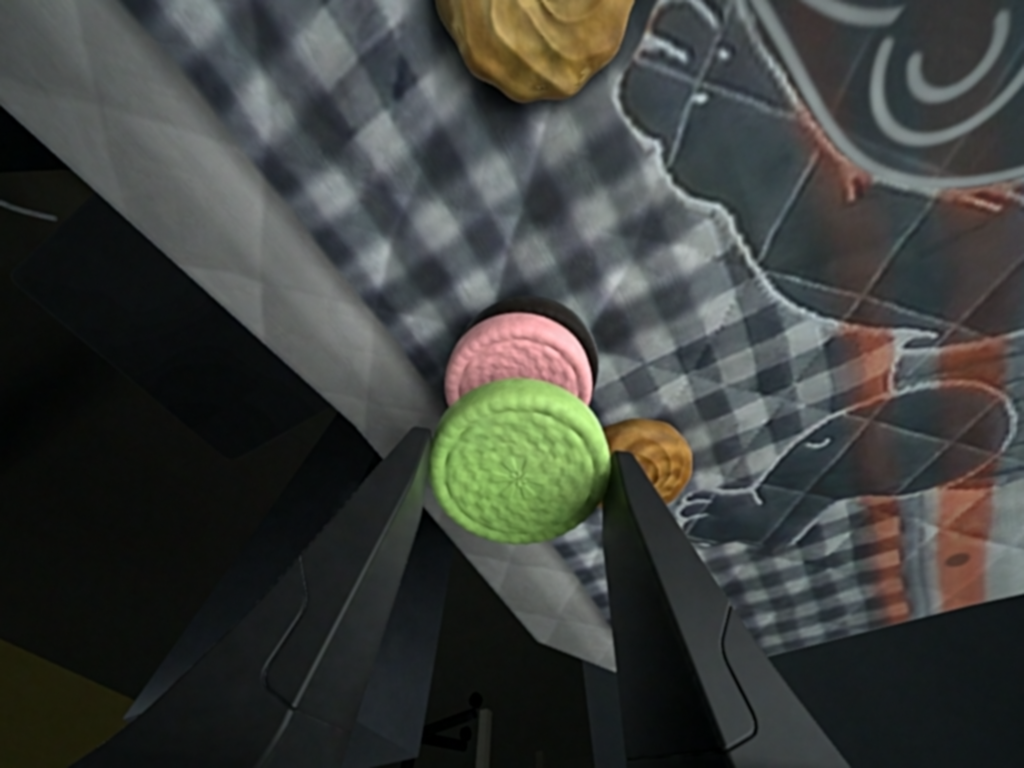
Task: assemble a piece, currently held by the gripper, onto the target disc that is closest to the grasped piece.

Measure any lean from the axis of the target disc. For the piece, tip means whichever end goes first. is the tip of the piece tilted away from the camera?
yes
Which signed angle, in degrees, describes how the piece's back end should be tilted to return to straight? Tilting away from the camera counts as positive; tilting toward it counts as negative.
+6°
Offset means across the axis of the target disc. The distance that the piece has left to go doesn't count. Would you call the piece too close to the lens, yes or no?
No
